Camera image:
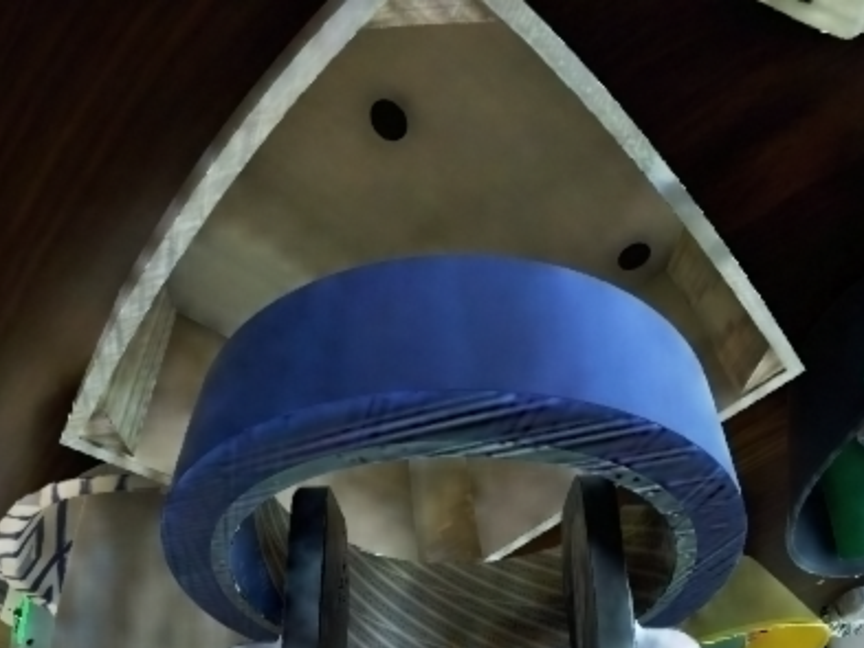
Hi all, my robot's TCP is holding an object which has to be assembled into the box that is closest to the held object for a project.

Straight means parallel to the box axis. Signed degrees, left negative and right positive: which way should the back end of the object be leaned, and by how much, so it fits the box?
+7°
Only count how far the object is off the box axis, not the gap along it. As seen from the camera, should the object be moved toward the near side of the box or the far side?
far
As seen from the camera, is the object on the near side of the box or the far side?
near
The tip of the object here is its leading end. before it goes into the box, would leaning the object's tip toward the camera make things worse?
yes
